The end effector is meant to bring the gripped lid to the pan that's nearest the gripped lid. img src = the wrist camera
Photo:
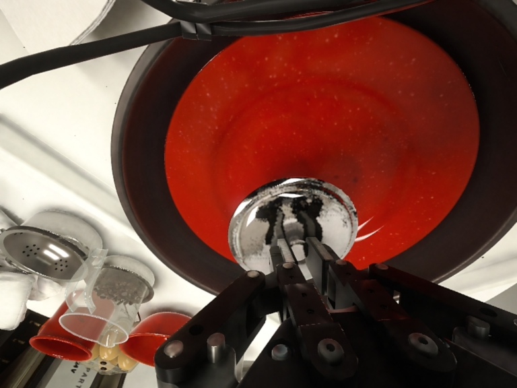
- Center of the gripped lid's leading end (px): (292, 235)
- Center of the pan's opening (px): (307, 220)
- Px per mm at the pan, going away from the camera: 0.9
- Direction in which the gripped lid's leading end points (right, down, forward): [-0.06, -0.47, 0.88]
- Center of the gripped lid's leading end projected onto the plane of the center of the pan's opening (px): (291, 218)

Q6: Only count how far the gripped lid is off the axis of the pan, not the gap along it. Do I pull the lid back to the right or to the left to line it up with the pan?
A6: right

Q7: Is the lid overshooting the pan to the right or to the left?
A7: left

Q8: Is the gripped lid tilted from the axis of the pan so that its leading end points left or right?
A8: Left

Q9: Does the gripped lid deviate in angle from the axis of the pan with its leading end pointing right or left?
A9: Left

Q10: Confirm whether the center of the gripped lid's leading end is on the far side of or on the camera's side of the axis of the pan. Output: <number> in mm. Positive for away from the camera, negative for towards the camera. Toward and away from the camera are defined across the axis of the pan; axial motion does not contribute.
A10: -4

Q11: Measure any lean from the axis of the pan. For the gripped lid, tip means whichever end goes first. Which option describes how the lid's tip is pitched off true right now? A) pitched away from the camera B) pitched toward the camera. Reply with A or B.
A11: A
